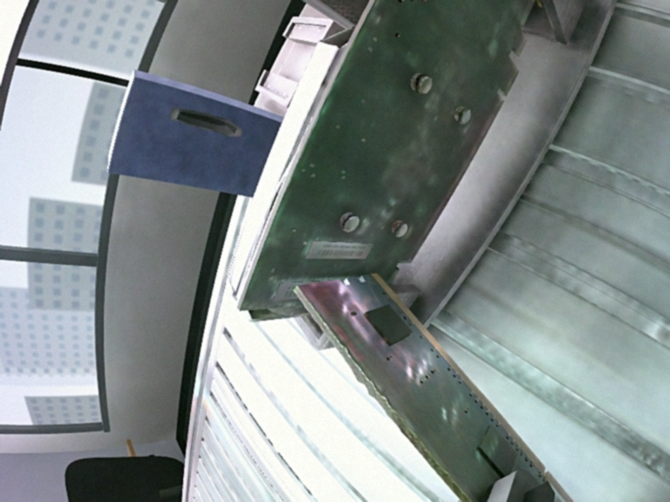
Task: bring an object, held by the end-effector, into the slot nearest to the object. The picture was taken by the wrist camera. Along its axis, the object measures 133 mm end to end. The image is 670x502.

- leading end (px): (341, 280)
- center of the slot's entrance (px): (208, 122)
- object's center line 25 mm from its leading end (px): (410, 363)
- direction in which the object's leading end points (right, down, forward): [-0.58, -0.69, 0.44]
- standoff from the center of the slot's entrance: 130.1 mm
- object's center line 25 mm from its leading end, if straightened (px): (409, 359)
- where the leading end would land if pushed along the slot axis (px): (206, 118)
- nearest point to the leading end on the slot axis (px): (343, 285)
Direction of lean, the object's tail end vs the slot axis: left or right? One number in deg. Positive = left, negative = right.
-4
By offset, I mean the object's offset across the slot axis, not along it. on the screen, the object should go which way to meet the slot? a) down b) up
a
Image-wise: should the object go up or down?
Down
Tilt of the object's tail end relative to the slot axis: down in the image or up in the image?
down
